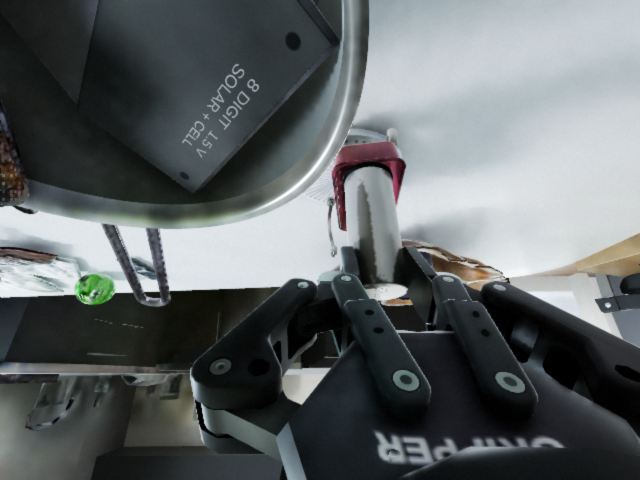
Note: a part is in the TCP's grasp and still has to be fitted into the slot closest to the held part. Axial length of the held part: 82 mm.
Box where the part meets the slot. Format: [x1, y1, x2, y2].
[190, 0, 560, 370]
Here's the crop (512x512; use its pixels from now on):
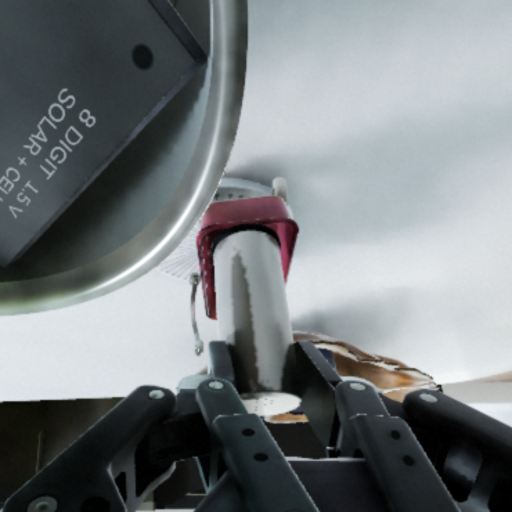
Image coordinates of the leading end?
(245, 246)
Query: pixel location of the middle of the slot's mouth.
(244, 280)
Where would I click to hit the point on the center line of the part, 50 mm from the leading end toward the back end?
(254, 334)
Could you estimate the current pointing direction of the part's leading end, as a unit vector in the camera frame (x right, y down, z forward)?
[0.00, -0.88, 0.48]
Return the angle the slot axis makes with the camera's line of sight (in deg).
59 deg
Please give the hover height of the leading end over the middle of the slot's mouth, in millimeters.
2 mm
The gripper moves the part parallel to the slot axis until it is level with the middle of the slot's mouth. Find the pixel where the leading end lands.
(245, 243)
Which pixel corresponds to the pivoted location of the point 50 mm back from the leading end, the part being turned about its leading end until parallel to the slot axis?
(255, 338)
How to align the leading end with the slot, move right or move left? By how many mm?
Left, 2 mm
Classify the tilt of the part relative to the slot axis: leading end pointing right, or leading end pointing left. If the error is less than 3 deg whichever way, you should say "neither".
neither
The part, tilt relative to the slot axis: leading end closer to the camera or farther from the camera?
Farther
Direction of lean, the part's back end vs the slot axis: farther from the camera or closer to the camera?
Closer
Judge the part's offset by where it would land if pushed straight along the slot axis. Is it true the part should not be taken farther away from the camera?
No
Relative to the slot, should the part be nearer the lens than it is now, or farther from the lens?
Farther
